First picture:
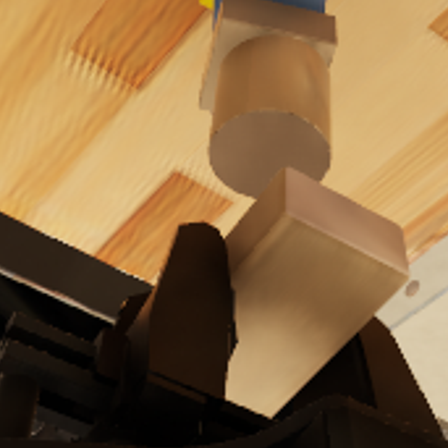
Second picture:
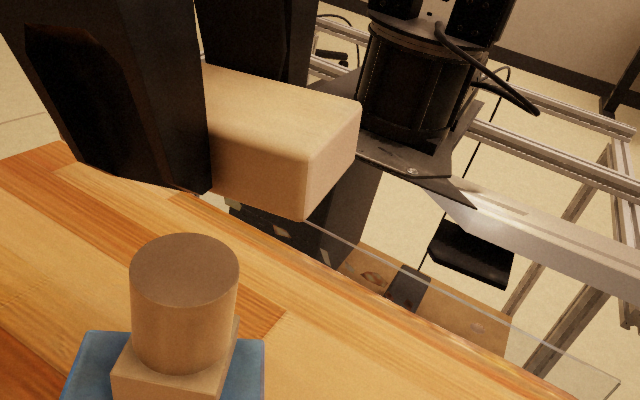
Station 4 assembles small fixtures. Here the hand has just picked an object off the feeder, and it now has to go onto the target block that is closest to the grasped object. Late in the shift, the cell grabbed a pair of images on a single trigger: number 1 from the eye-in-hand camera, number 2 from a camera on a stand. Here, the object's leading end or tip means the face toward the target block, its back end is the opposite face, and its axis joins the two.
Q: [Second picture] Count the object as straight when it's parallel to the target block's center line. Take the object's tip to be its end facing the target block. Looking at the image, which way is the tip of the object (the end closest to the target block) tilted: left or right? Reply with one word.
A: right
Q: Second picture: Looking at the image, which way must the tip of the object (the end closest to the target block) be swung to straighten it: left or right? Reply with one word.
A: left
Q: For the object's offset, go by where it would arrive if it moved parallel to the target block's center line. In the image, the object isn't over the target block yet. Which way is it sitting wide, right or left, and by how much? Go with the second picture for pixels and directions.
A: Right, 3.7 mm
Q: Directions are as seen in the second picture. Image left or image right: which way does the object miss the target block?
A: Image right
